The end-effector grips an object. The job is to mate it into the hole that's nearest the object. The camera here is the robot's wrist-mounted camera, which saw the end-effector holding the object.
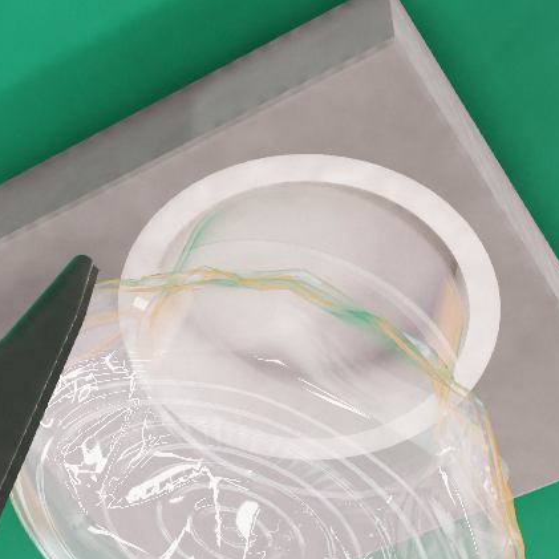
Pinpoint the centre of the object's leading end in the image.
(318,299)
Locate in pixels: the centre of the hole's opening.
(306,317)
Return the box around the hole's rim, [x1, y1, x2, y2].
[147, 181, 469, 438]
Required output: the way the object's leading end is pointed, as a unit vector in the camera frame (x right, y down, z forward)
[0.32, -0.56, 0.77]
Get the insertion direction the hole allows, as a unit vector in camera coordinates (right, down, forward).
[0.07, -0.47, 0.88]
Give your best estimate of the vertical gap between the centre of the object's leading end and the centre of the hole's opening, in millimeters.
9.5 mm
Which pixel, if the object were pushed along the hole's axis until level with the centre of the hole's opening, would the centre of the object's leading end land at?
(317,260)
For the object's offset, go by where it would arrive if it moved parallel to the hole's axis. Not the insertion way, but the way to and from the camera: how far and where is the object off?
10.5 mm too close to the camera
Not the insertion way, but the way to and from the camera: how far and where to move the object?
10.5 mm farther from the camera
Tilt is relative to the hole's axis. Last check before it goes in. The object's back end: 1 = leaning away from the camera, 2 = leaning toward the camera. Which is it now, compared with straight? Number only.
1
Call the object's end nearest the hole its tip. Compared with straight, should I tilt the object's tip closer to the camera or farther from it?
Farther from the camera.
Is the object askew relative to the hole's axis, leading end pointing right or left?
right
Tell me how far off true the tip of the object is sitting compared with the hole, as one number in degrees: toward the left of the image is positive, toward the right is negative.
-14.9°
